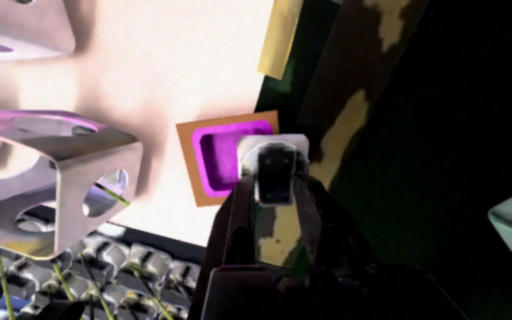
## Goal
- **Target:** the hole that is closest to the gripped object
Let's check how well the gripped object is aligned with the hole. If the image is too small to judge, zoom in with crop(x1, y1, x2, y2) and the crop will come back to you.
crop(130, 40, 410, 320)
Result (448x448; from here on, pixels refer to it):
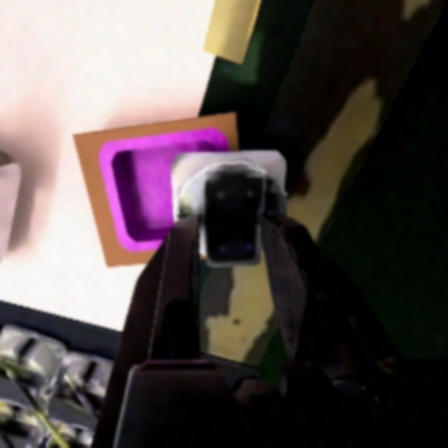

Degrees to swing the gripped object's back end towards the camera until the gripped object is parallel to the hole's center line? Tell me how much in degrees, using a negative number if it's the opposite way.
0.2

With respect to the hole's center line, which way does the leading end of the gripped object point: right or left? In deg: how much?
Left, 3.3 degrees

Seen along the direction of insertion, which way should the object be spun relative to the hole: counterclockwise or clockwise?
It should be spun counterclockwise.

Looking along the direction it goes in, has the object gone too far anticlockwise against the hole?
No

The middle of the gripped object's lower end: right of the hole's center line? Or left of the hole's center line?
Right

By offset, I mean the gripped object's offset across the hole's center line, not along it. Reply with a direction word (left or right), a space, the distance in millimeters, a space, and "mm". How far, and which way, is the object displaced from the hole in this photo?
right 28 mm
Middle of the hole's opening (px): (169, 194)
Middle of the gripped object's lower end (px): (227, 201)
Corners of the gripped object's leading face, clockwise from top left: (170, 152), (285, 149), (278, 245), (175, 247)
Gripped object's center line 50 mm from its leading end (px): (244, 257)
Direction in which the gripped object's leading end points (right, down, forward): [-0.01, -0.30, 0.96]
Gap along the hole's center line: 6 mm
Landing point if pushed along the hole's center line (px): (226, 197)
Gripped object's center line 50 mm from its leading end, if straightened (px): (234, 254)
